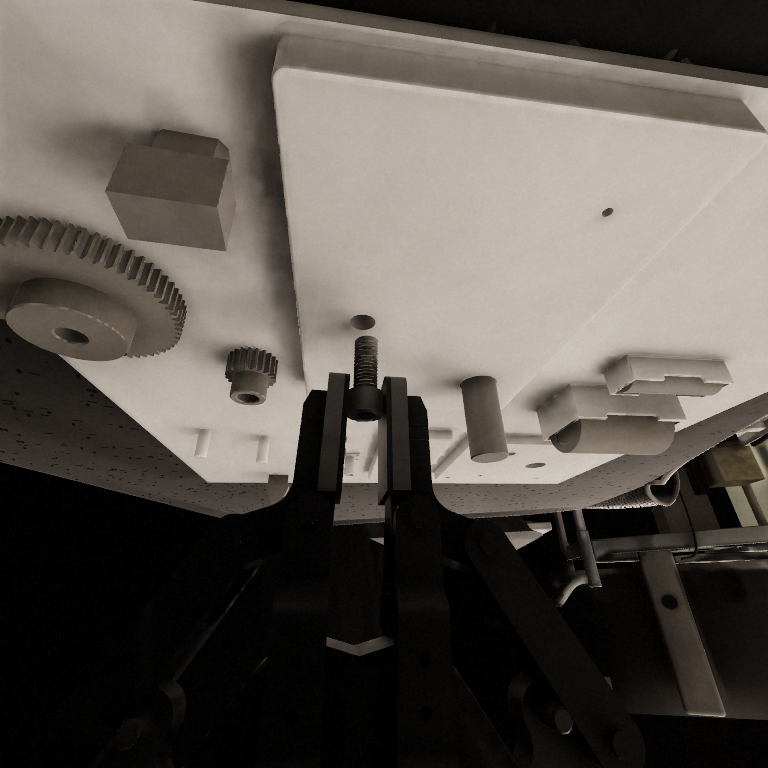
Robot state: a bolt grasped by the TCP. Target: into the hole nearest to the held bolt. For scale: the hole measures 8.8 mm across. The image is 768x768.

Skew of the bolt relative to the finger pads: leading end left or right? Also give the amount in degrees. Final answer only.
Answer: Left, 1°
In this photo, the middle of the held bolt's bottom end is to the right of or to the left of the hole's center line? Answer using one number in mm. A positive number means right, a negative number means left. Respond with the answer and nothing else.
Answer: 1.4
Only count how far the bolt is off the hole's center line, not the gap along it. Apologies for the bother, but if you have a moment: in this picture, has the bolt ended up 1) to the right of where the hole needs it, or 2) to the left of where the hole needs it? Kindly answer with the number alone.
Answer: 1
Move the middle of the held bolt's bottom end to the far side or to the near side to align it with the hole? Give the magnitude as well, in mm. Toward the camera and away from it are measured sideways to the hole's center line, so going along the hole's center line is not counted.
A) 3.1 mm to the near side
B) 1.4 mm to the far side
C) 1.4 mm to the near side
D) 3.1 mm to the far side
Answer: A
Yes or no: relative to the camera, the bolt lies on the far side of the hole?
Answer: Yes
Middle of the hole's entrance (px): [362, 322]
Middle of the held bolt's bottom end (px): [366, 341]
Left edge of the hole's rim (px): [349, 322]
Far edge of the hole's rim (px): [362, 330]
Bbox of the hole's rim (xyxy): [349, 315, 374, 330]
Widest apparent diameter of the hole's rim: 25 px
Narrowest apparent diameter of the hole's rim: 15 px
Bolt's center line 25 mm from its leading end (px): [364, 406]
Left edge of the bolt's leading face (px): [354, 340]
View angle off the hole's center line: 54°
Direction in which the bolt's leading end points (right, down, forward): [0.00, -0.91, 0.41]
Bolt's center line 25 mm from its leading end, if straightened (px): [366, 405]
